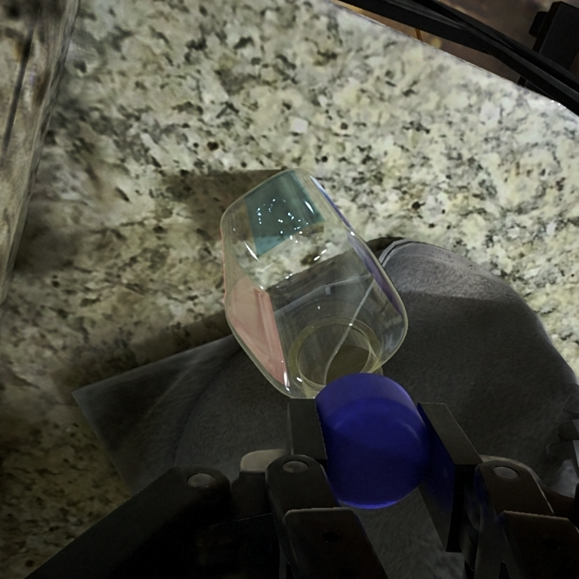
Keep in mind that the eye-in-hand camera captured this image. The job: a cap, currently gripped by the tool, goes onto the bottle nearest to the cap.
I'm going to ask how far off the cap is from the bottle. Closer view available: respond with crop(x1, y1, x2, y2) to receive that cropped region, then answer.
crop(270, 290, 500, 520)
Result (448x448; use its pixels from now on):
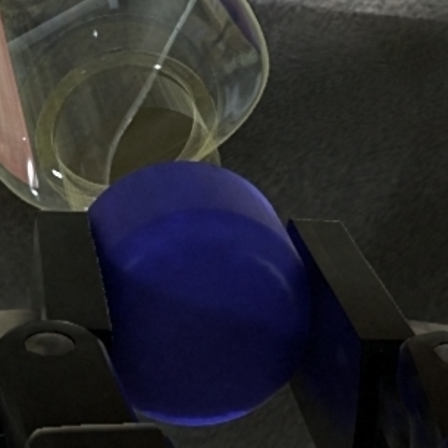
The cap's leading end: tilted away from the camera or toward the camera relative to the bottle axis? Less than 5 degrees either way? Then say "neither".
away
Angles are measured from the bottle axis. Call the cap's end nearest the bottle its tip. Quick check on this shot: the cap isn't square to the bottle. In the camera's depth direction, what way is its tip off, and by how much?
Away from the camera, 9.0°
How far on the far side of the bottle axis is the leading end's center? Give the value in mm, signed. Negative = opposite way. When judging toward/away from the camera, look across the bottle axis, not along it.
+0.5
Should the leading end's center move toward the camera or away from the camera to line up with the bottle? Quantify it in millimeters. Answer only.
toward, 0.5 mm
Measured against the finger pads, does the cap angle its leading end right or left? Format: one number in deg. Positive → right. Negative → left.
-1.6
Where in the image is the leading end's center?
(177, 262)
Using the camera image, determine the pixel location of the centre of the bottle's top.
(143, 177)
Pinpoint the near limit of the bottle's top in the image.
(118, 112)
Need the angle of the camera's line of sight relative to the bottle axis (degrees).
32.7 degrees
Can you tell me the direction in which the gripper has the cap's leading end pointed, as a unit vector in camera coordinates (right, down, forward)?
[-0.05, -0.24, 0.97]
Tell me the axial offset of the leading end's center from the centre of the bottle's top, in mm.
22.9 mm
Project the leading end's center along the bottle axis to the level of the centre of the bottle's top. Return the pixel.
(146, 179)
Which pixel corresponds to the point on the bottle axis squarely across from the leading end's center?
(174, 259)
